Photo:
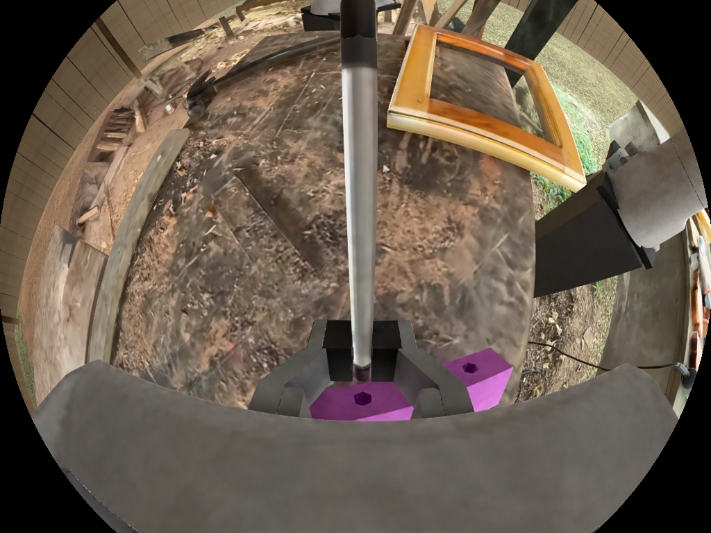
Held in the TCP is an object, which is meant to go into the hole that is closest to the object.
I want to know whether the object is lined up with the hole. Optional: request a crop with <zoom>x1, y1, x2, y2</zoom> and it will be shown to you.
<zoom>280, 290, 410, 420</zoom>
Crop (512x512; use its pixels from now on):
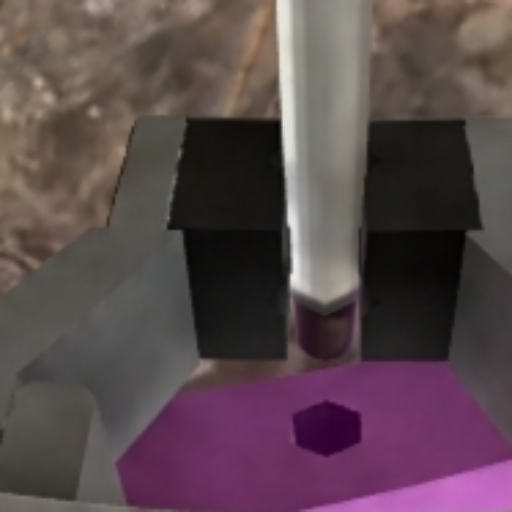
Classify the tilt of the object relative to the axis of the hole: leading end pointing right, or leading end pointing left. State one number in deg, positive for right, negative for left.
-1
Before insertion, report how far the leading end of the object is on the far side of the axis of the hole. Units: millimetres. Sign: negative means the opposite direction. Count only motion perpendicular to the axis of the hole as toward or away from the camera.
0
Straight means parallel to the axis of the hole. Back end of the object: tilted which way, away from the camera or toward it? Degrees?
Toward the camera, 17°
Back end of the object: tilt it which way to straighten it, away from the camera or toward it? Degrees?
Away from the camera, 17°
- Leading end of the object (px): (325, 339)
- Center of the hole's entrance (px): (326, 428)
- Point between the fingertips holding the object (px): (325, 160)
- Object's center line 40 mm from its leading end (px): (325, 119)
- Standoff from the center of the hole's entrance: 16 mm
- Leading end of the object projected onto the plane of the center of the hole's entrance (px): (328, 426)
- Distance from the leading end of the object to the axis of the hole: 0 mm
